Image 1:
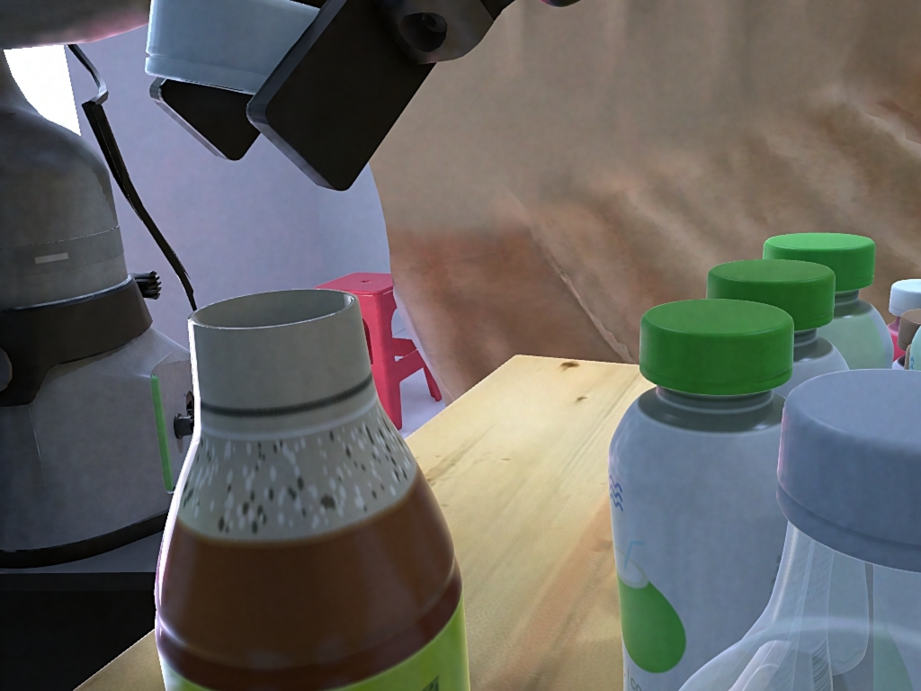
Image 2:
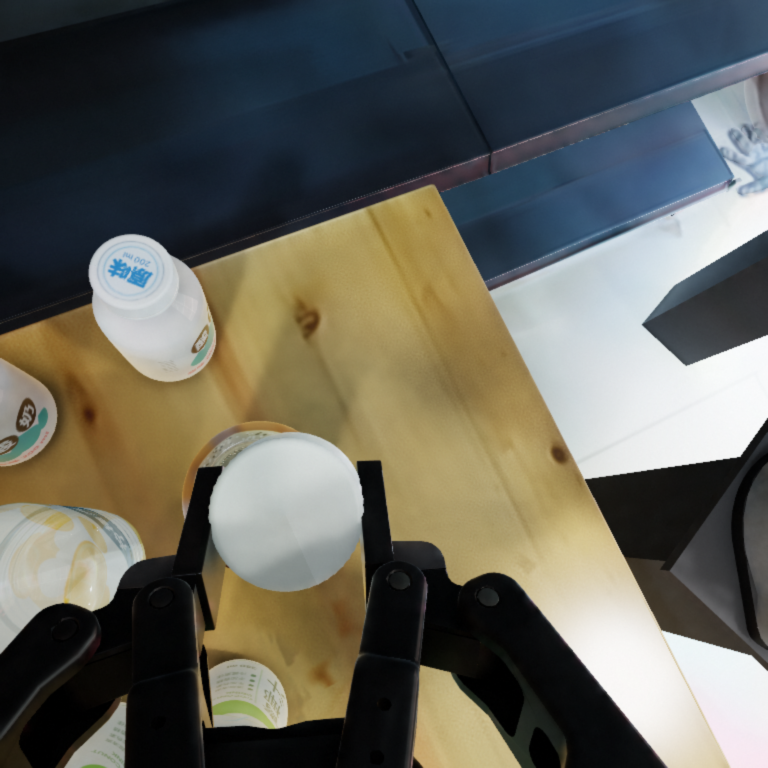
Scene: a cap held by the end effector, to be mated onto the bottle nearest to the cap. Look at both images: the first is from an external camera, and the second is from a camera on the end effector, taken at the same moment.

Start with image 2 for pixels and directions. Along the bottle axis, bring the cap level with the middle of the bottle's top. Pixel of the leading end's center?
[289, 507]
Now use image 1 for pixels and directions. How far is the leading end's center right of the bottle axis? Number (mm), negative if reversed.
+1.2
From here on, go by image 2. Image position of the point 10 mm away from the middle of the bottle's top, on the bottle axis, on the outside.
[253, 485]
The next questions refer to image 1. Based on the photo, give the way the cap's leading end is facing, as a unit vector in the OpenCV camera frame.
[-0.17, 0.96, 0.24]
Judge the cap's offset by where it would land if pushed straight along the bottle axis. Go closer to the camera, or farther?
Closer.
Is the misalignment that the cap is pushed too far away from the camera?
Yes
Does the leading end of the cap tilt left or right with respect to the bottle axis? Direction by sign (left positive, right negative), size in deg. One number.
+14
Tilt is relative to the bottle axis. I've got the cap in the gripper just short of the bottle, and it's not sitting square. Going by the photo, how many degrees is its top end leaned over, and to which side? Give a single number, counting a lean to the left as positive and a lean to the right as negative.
-14°
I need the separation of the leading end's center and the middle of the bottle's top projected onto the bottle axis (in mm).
39.4 mm
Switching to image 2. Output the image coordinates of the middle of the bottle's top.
[254, 487]
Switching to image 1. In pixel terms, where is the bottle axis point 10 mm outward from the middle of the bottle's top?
[268, 255]
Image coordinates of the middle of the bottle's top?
[274, 307]
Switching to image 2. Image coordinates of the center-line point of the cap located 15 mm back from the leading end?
[286, 514]
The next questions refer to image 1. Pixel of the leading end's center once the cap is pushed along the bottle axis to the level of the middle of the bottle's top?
[279, 292]
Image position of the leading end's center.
[253, 93]
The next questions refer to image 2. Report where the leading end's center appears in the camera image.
[292, 503]
